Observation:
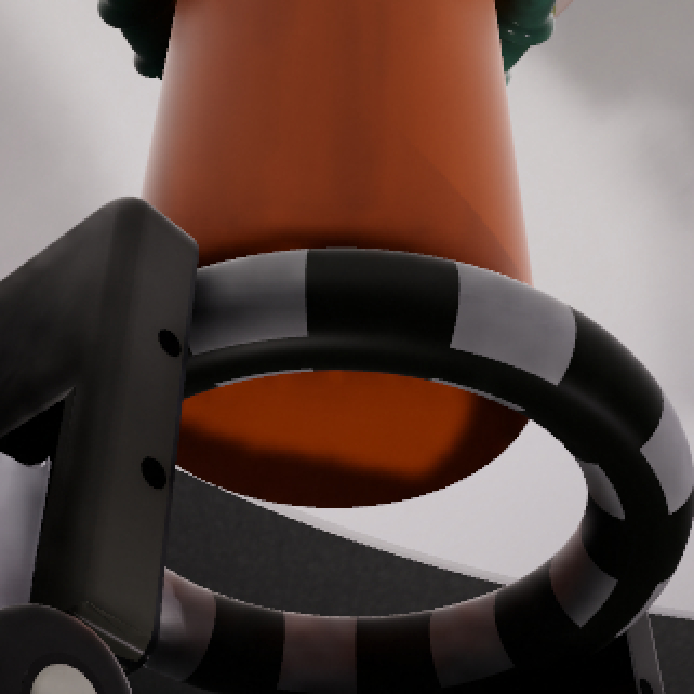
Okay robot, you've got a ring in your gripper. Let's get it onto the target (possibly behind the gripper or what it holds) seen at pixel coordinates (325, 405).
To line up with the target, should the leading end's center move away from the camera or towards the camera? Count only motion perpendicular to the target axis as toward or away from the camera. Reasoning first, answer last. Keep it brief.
Leading end at [342, 471], target at [325, 405]
Gap along the axis ≈ 5.2 mm
Pushed straight on, it lands at [343, 424]
Its miss has a component of 19.4 px away from the camera
Scale that way ≈ 6.44 px/mm
Offset = 19.4 / 6.44 = 3.0 mm
Answer: towards

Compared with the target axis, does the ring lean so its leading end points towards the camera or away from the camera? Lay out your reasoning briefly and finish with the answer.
If it were straight, the ring would be seen about 56° from end-on
It's seen about 52° from end-on
Its rear end leans 56 - 52 = 4° towards the camera, so its leading end points away from the camera
Answer: away

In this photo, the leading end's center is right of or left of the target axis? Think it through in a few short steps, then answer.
Leading end at [342, 471], target at [325, 405]
Gap along the axis ≈ 5.2 mm
Pushed straight on, it lands at [343, 424]
Its miss has a component of 18.7 px right
Scale that way ≈ 10.73 px/mm
Offset = 18.7 / 10.73 = 1.7 mm
Answer: right

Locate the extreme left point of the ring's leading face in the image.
[32, 462]

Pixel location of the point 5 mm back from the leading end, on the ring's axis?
[342, 515]

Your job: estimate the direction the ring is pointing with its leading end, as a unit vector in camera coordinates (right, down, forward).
[0.06, -0.69, 0.72]

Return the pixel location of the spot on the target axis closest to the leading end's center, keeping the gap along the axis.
[323, 451]
